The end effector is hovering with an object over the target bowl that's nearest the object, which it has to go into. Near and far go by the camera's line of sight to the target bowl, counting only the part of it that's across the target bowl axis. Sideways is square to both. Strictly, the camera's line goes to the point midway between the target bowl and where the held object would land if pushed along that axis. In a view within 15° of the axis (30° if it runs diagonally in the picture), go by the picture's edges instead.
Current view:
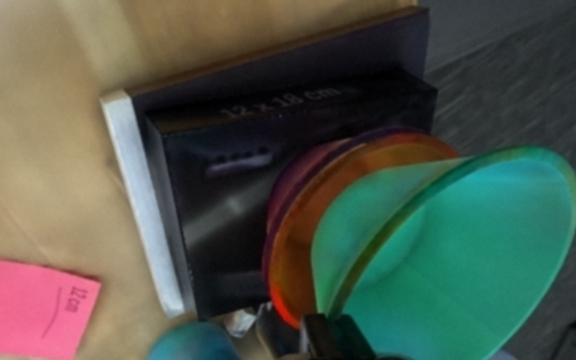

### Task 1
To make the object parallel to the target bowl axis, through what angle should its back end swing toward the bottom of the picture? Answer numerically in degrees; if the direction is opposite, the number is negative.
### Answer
3
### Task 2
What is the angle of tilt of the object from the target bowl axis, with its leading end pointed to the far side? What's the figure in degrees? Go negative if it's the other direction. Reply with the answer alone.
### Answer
-1
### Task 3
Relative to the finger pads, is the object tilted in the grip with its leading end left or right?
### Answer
left
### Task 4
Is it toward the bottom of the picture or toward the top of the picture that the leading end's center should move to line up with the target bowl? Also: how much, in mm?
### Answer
down, 4 mm
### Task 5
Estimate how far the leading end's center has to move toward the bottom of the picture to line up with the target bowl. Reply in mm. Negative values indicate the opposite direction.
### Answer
4
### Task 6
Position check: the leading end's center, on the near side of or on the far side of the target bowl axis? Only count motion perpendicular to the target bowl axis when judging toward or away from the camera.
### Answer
near side
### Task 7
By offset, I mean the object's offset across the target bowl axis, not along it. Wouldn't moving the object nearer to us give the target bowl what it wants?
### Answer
No
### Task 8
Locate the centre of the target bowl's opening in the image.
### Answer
(374, 248)
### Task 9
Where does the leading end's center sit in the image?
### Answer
(367, 232)
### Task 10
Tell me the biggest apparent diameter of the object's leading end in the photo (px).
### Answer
139 px
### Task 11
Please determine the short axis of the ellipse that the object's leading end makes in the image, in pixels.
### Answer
89 px
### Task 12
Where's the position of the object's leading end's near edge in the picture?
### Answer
(331, 199)
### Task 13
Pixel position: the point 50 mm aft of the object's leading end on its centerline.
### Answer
(444, 291)
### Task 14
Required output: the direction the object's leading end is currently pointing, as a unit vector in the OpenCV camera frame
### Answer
[-0.42, -0.55, 0.72]
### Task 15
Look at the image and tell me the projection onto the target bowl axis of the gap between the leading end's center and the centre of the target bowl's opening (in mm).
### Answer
13 mm
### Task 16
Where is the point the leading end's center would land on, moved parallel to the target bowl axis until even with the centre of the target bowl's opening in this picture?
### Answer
(353, 219)
